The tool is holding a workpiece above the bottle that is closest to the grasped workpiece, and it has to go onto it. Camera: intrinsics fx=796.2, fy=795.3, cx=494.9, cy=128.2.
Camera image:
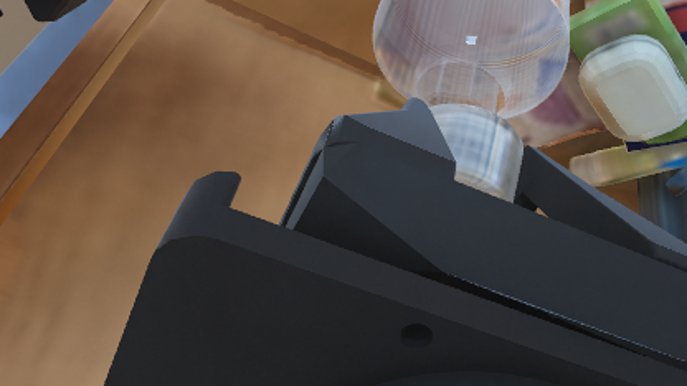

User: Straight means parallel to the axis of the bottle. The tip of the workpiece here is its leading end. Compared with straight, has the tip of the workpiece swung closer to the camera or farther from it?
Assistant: closer
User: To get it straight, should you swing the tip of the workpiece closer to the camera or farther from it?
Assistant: farther
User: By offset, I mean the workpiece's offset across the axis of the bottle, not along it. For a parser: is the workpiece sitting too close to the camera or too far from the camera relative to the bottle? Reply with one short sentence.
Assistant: It is too close to the camera.
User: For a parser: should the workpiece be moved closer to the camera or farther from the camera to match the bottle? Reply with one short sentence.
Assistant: It should be moved farther from the camera.
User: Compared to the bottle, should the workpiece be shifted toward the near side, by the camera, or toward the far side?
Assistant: Toward the far side, 5.9 mm.
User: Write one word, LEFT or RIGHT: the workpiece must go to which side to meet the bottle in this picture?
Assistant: LEFT
